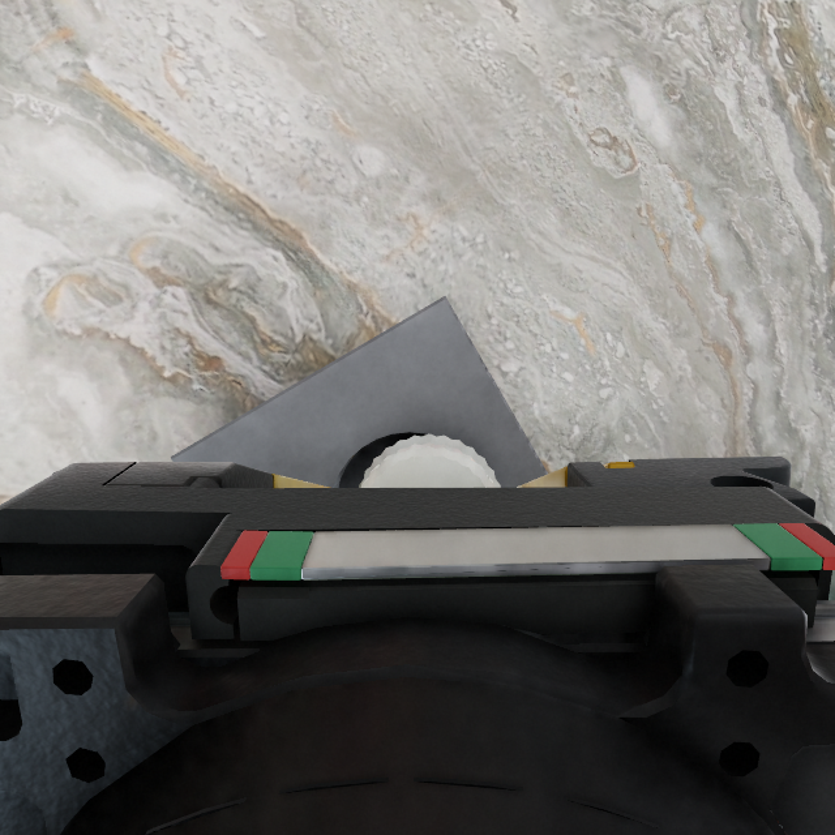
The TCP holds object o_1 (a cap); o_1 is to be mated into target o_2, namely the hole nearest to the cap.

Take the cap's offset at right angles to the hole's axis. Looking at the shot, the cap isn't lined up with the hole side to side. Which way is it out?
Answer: Right
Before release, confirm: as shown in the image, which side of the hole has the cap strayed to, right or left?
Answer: Right
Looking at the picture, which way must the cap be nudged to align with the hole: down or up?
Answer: Down
